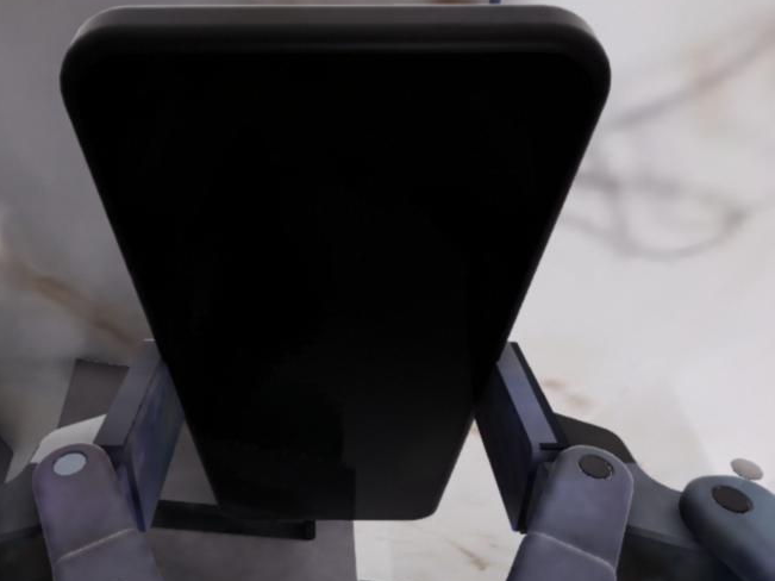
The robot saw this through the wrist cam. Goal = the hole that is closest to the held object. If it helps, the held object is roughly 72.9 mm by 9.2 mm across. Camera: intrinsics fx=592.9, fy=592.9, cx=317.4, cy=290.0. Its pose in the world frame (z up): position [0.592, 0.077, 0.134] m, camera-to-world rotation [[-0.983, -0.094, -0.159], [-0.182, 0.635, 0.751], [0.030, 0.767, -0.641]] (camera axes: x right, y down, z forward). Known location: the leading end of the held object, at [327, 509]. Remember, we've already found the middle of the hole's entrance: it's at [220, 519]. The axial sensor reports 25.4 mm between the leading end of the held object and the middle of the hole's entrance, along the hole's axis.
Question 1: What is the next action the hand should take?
Swing the held object's back end 20.4° right, pivoting on its leading end. Turn it 2.1° counterclockwise, as seen from its back end. Shift the held object 32.1 mm left and 1.1 mm up in the image. Then push it straight in.

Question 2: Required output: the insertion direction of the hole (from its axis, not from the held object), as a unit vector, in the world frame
[0.16, 0.99, 0.00]

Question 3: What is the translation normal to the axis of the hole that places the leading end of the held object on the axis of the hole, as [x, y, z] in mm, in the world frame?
[31.6, -5.3, -2.1]

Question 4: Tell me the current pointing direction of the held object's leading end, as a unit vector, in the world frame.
[-0.19, 0.98, 0.00]

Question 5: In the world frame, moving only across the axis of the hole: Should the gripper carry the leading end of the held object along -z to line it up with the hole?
Yes
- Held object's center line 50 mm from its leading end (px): [328, 446]
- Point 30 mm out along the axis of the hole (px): [241, 488]
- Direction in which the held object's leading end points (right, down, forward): [0.01, 0.64, 0.77]
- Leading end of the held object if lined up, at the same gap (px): [237, 493]
